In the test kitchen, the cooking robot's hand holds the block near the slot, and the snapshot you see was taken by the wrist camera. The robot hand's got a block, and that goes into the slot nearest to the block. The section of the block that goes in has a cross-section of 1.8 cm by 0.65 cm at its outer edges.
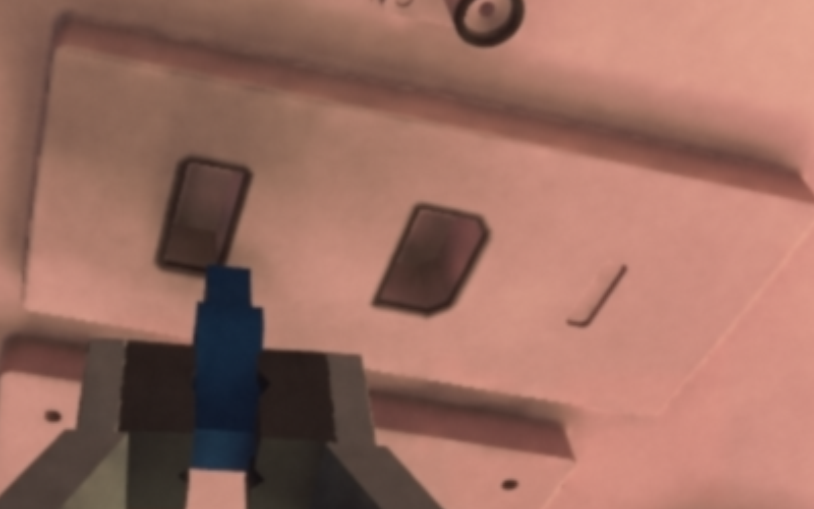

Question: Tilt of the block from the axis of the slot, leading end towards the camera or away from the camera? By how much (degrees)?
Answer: 5° towards
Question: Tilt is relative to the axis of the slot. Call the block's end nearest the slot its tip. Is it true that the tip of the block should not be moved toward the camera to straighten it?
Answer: Yes
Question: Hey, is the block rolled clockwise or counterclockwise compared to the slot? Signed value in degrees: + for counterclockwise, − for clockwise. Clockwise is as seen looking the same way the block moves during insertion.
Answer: 8
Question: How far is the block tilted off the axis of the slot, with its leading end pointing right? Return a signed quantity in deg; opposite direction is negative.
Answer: -1
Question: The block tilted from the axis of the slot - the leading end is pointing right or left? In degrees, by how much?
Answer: 1° left
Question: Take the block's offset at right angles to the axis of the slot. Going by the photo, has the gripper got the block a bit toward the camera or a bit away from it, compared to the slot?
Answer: A bit away from the camera, 9.8 mm.
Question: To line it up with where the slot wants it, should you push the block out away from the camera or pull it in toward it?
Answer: Pull in
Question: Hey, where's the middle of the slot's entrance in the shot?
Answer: (202, 221)
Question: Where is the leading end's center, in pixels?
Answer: (223, 306)
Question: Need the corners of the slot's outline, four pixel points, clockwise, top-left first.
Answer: (188, 162), (245, 173), (215, 274), (163, 264)
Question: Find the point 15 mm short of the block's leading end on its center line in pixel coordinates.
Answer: (223, 386)
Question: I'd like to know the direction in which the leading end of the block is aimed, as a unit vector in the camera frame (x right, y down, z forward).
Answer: [-0.01, -0.72, 0.69]
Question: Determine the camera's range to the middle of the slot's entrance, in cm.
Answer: 14.5 cm
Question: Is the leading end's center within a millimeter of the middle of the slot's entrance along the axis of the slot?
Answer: No
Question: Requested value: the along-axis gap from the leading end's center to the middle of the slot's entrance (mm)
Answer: 8.4
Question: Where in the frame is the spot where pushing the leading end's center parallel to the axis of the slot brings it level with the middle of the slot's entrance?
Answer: (223, 270)
